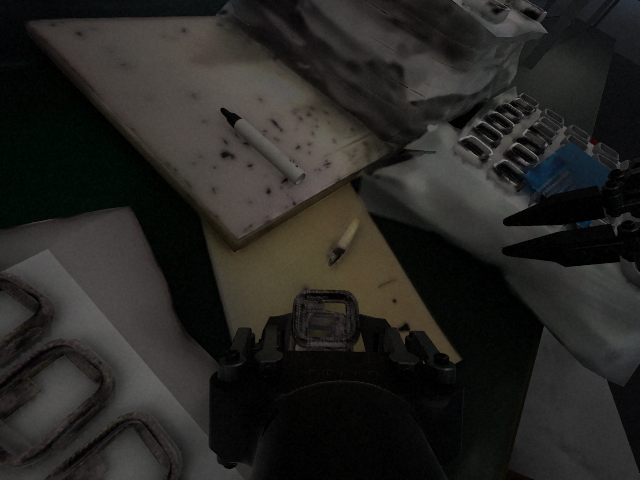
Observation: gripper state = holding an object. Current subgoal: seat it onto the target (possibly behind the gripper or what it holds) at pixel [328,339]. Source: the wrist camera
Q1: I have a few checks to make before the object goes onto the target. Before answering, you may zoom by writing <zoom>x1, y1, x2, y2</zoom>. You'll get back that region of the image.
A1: <zoom>270, 250, 410, 390</zoom>
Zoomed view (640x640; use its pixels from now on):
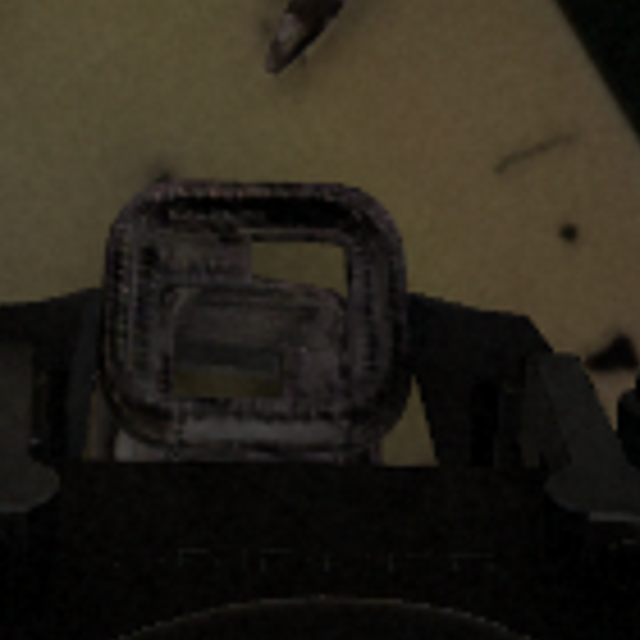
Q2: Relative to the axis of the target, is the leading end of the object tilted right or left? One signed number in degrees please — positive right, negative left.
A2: 16
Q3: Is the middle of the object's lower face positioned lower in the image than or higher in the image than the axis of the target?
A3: Higher
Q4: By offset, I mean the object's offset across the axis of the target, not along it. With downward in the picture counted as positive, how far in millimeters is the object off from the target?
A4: -10 mm
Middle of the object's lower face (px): (253, 324)
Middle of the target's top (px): (269, 409)
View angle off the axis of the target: 27 deg
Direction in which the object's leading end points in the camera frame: [-0.03, 0.64, 0.77]
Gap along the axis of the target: 11 mm
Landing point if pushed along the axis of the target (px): (233, 348)
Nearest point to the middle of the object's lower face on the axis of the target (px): (291, 387)
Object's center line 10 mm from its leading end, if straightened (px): (273, 301)
